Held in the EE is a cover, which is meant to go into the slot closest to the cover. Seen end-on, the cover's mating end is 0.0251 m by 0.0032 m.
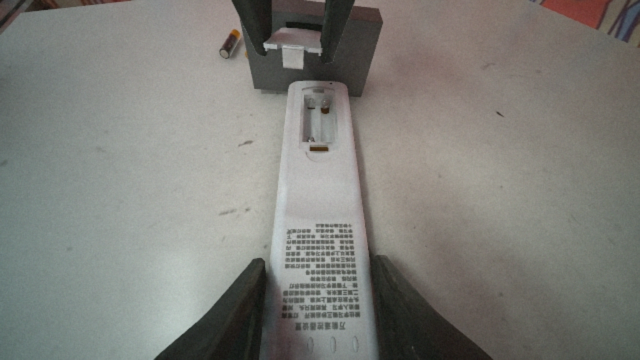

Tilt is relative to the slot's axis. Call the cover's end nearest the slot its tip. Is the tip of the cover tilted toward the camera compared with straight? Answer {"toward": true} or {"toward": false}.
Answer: {"toward": false}

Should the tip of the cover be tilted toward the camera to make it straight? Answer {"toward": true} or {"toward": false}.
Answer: {"toward": true}

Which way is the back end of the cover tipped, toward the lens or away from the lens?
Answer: Toward the lens

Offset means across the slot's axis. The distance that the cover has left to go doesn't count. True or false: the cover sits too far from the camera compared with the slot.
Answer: False

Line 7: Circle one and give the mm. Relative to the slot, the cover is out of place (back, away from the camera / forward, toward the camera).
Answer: Forward, toward the camera, 1.2 mm

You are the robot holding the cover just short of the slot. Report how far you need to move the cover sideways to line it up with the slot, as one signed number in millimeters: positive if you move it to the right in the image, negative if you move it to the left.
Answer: +3.0 mm

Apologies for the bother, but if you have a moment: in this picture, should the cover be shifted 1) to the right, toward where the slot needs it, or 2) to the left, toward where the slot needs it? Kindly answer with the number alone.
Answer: 1
